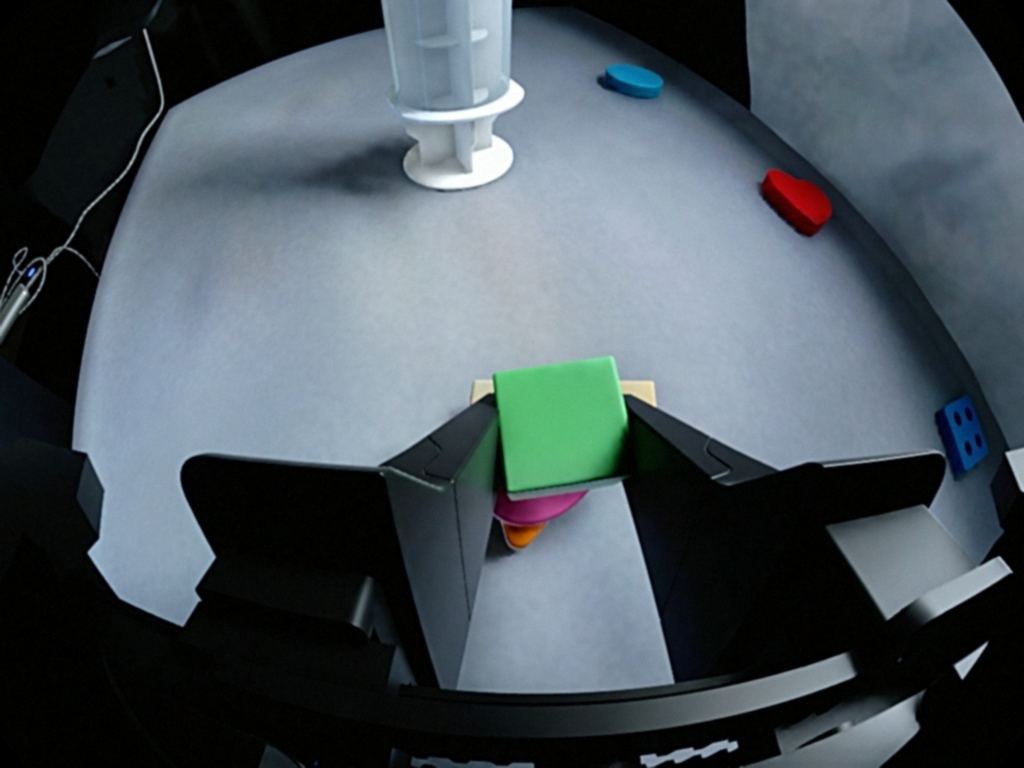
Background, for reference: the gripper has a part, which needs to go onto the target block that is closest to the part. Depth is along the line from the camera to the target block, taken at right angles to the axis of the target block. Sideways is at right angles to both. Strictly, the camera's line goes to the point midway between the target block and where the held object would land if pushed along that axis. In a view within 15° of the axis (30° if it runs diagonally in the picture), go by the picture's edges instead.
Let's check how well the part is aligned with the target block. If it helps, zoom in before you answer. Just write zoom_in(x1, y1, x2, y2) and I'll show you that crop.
zoom_in(300, 250, 730, 680)
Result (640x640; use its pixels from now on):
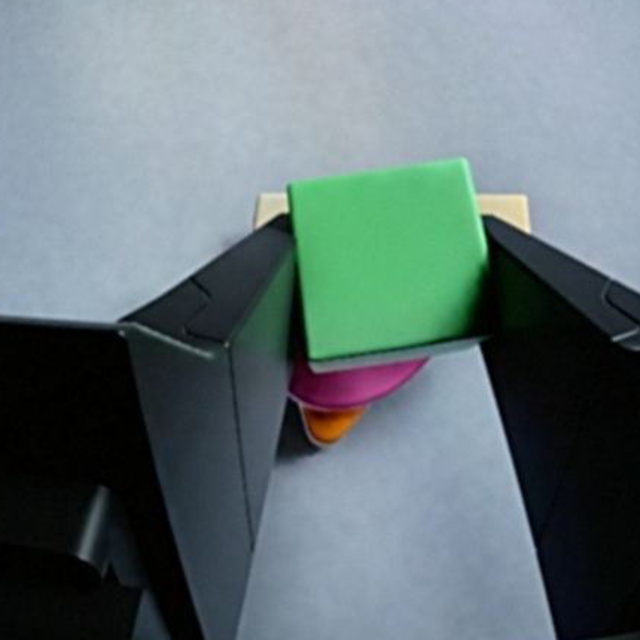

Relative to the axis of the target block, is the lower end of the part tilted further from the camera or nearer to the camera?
Further

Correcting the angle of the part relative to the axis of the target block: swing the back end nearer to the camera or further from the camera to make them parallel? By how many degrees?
8° further

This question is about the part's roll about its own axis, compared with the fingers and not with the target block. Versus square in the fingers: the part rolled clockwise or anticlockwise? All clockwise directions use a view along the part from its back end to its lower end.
Anticlockwise

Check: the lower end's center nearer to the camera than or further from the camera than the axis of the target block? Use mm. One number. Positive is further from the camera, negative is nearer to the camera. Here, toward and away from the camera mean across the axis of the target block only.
-12

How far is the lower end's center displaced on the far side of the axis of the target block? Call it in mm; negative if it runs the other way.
-12

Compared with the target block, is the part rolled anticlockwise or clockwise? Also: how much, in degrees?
7° anticlockwise

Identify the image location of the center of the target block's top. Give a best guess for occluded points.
[394, 242]

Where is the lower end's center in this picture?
[380, 289]

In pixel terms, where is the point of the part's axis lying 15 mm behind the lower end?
[386, 271]

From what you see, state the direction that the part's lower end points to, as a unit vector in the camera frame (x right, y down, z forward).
[0.04, 0.33, 0.94]

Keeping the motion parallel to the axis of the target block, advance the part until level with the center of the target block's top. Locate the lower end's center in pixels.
[378, 295]
